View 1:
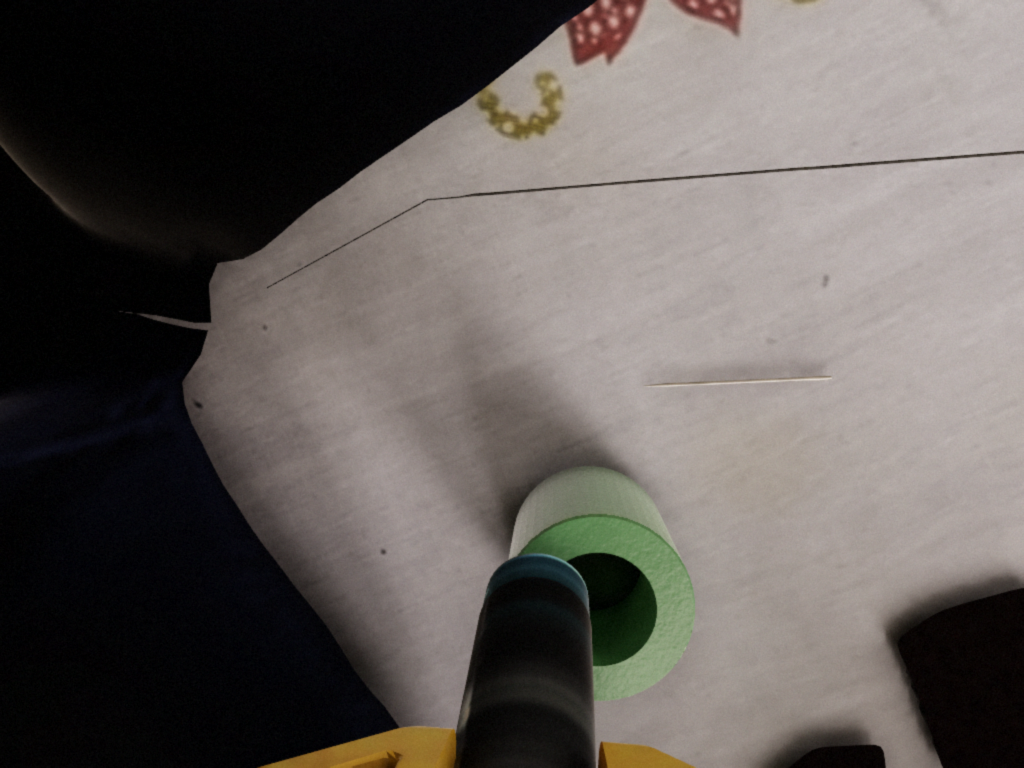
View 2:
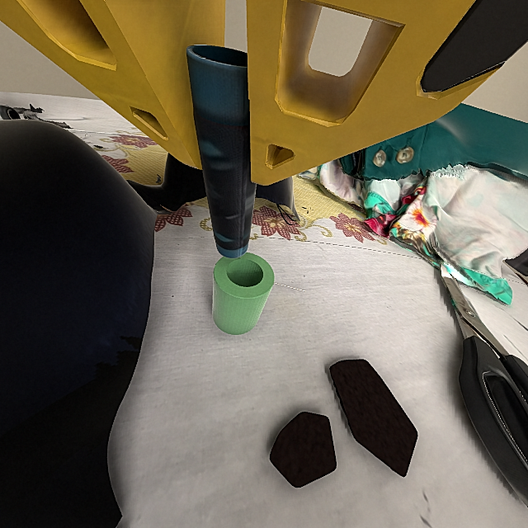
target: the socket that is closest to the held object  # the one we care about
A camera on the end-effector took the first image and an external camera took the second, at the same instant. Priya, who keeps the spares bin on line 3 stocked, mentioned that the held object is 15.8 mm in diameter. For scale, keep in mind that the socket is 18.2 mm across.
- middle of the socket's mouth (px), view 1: (598, 609)
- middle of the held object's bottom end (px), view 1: (537, 597)
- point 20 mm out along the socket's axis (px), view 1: (605, 663)
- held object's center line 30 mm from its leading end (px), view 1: (524, 749)
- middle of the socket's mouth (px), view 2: (245, 271)
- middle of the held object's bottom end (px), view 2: (232, 245)
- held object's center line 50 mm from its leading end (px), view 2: (229, 109)
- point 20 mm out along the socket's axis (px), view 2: (252, 239)
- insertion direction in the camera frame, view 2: [-0.22, 0.69, 0.69]
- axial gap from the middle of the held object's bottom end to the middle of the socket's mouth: 0.0095 m
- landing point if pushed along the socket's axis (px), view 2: (230, 259)
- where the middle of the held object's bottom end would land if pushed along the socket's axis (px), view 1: (538, 576)

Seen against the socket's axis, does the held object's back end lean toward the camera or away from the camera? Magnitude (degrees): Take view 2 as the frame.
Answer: toward, 14 deg

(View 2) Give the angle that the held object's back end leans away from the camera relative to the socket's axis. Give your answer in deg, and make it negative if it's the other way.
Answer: -14

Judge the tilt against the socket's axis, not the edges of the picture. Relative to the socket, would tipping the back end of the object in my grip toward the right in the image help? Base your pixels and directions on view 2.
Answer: Yes

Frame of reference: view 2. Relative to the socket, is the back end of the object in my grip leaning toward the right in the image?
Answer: No

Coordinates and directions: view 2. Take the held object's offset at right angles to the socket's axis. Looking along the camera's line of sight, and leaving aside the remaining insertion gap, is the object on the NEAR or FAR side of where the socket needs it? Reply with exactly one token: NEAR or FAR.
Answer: FAR

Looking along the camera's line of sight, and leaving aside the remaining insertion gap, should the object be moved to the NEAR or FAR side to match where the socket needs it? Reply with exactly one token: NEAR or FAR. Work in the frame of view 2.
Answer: NEAR

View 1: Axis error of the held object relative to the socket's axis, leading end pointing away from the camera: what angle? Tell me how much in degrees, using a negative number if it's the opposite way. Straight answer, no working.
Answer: -14

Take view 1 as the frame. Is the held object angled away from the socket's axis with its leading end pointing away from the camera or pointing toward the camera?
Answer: toward
